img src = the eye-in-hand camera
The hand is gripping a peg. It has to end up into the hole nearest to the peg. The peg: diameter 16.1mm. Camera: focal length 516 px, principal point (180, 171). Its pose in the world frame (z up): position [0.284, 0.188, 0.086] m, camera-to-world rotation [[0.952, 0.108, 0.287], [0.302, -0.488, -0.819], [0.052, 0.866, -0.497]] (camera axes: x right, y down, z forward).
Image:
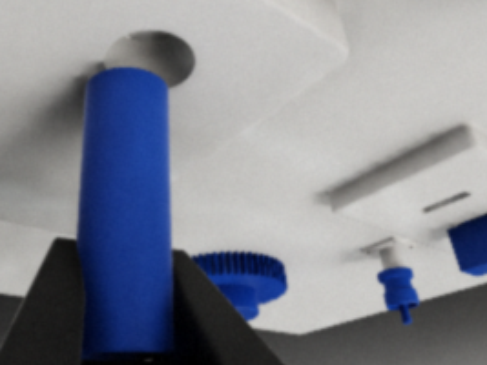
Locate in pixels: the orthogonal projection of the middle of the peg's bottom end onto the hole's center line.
(150, 71)

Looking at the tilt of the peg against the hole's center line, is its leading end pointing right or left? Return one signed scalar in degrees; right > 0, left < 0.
1.1

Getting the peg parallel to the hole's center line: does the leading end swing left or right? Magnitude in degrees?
left, 1.1°

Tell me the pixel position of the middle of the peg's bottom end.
(127, 90)

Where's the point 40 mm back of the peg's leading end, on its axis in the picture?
(123, 297)

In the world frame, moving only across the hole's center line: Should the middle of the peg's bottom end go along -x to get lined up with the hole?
no

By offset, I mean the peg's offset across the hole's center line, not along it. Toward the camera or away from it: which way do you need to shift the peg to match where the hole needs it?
Toward

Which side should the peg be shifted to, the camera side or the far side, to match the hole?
The camera side, 5.5 mm.

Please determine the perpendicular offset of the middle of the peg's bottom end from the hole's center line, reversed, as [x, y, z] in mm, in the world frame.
[2.9, 6.4, 0.0]

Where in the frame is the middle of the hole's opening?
(149, 63)

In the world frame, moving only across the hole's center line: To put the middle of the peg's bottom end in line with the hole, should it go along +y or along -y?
+y

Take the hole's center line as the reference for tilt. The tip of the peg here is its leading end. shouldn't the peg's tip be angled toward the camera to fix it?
no

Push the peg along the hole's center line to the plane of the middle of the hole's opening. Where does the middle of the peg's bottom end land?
(127, 82)

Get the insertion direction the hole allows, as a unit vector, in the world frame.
[0.00, 0.00, -1.00]

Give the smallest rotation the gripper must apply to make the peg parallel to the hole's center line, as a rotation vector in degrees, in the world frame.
[-5, 0, 0]
